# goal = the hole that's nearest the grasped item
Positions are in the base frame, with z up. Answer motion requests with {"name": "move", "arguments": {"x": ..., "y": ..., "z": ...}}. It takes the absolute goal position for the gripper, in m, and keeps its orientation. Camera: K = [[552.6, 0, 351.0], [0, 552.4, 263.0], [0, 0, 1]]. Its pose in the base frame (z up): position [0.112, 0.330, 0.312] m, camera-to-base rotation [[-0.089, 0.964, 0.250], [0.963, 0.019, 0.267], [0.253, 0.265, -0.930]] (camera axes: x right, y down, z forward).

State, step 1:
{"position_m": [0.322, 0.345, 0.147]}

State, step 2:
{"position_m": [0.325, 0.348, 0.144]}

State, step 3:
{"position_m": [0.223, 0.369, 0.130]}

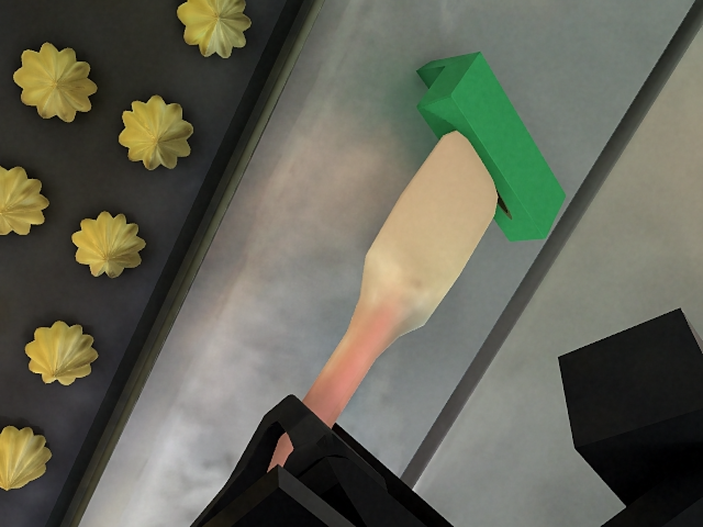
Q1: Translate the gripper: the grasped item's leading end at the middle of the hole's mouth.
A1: {"name": "move", "arguments": {"x": 0.231, "y": 0.375, "z": 0.125}}
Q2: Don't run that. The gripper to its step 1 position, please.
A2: {"name": "move", "arguments": {"x": 0.322, "y": 0.345, "z": 0.147}}
